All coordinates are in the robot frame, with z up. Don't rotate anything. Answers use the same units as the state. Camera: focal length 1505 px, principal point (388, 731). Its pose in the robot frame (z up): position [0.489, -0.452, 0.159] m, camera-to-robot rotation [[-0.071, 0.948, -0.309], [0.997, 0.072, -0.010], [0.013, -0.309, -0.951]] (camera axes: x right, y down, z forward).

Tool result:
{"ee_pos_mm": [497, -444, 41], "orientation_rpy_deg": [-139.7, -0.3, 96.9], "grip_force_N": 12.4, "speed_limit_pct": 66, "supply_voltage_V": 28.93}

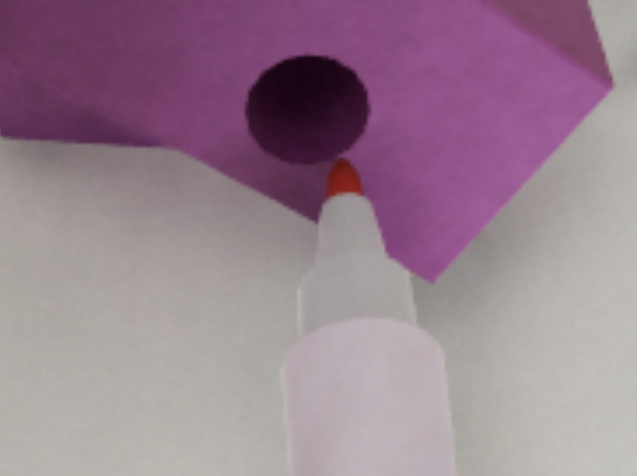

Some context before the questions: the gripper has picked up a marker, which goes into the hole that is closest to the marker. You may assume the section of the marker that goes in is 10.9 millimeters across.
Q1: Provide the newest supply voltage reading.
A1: 28.93 V

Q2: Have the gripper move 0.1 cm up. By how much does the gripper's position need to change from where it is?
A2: [0, 0, 1]
